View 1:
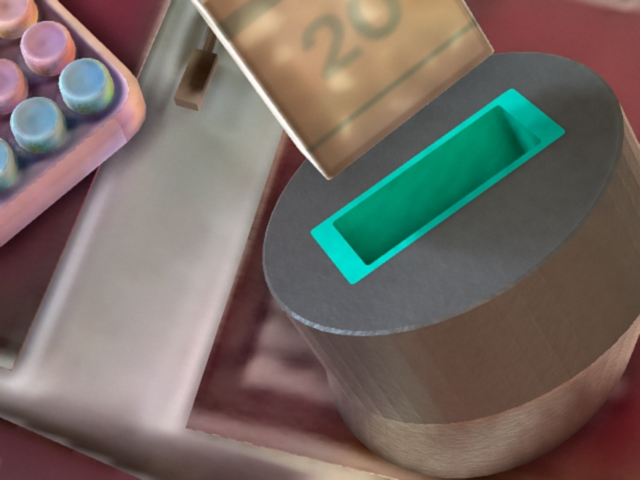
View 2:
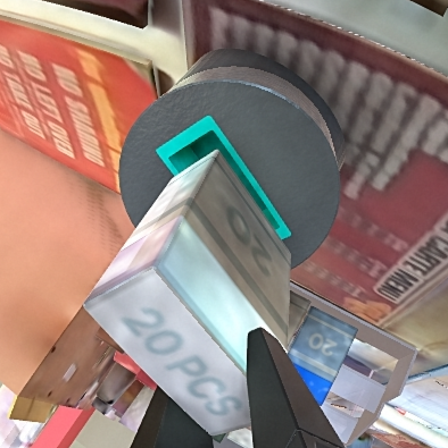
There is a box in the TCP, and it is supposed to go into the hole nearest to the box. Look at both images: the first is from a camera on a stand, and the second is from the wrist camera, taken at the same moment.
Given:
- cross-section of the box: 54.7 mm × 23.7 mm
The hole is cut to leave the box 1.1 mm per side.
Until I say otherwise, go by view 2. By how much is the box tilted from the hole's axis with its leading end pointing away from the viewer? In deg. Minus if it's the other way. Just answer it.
4
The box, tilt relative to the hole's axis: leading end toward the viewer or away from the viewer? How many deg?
Away, 4°
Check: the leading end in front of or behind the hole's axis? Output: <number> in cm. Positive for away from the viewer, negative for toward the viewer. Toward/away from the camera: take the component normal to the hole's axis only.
-0.3
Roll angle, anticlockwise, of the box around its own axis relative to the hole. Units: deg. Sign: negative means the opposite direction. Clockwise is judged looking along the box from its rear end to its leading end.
1
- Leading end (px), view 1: (394, 101)
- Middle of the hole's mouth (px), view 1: (434, 183)
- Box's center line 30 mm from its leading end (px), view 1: (337, 15)
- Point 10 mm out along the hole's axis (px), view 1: (418, 156)
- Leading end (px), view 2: (232, 217)
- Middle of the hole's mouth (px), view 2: (225, 192)
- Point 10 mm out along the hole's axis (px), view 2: (221, 202)
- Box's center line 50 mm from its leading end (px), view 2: (211, 286)
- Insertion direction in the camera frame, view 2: [0.23, -0.51, 0.83]
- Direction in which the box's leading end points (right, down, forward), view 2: [0.21, -0.46, 0.86]
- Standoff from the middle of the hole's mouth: 2.4 cm
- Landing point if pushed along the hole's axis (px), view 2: (240, 191)
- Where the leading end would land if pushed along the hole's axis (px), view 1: (433, 166)
